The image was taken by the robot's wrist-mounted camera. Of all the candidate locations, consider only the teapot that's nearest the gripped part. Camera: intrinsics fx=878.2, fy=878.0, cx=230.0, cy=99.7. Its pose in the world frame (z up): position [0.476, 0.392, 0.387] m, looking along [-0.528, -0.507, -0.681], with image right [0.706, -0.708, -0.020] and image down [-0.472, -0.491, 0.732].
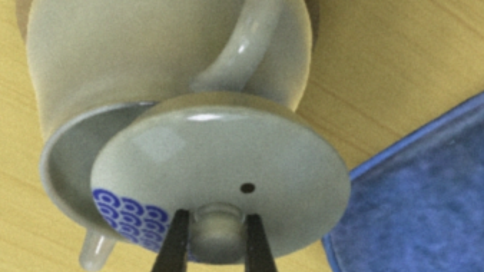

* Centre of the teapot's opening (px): [157, 182]
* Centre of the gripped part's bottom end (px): [221, 157]
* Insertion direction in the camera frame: [0.02, -0.73, 0.68]
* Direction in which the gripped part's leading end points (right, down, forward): [0.02, -0.74, 0.68]
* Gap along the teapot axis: 1 mm
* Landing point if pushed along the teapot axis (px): [221, 155]
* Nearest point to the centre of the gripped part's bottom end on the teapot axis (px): [157, 184]
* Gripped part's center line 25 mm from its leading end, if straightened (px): [218, 241]

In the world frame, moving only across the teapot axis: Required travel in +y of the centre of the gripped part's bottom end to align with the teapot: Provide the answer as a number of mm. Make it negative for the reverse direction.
+4

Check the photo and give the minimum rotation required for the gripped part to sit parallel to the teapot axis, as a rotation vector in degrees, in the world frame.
[0, 0, 0]

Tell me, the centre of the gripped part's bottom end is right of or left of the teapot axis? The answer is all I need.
Right

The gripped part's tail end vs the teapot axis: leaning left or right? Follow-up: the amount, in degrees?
0 deg

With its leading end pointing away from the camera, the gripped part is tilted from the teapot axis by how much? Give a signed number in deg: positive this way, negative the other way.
0

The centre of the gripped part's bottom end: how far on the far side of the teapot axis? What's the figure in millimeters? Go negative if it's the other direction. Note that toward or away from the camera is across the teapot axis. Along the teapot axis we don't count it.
-13

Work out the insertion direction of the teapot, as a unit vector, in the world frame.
[0.00, 0.00, -1.00]
